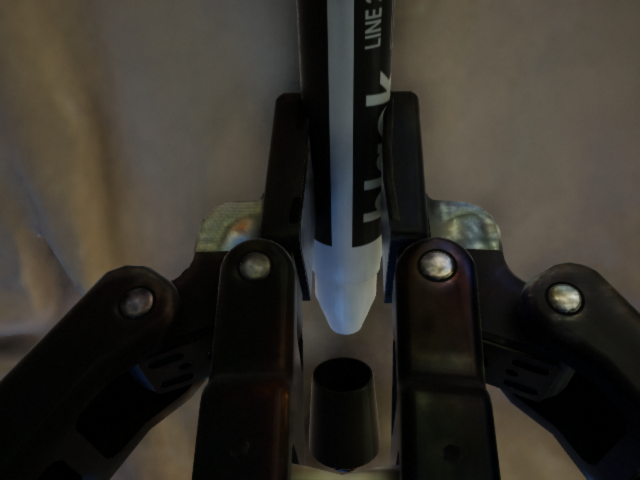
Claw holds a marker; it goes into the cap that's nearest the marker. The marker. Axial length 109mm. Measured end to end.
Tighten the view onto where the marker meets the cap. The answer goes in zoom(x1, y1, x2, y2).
zoom(170, 150, 500, 480)
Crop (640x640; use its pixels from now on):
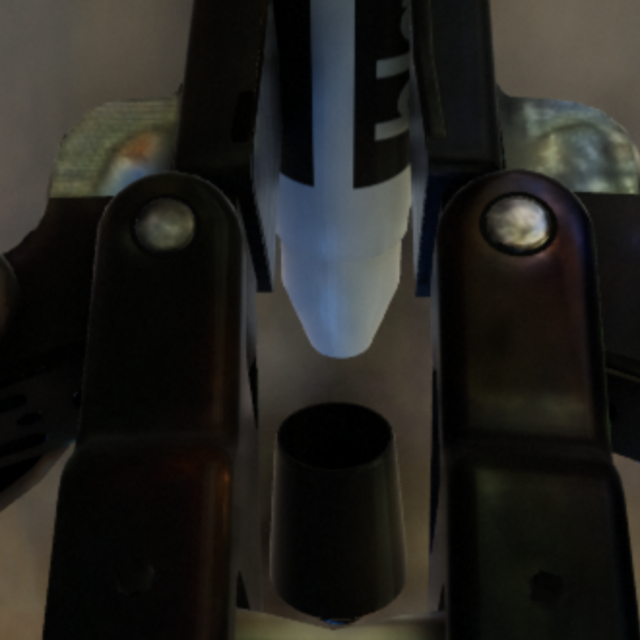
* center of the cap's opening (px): x=335, y=435
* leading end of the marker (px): x=340, y=336
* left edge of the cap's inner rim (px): x=279, y=436
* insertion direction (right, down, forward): [0.04, 0.91, 0.40]
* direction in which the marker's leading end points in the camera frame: [0.02, 0.83, 0.56]
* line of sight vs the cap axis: 54 deg
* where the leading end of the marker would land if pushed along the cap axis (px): x=343, y=438
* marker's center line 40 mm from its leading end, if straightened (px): x=333, y=34
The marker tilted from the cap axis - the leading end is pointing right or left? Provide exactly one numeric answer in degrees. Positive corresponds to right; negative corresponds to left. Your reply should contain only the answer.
-1
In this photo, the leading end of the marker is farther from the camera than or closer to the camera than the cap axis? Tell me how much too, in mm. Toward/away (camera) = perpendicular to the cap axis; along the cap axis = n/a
closer, 0.7 mm
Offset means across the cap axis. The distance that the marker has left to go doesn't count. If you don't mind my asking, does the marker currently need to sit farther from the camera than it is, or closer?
farther
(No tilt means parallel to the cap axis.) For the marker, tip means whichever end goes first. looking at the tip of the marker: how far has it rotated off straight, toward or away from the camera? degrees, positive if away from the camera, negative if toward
+10°
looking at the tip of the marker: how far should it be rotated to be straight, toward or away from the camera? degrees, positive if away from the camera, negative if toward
-10°
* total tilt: 10 deg
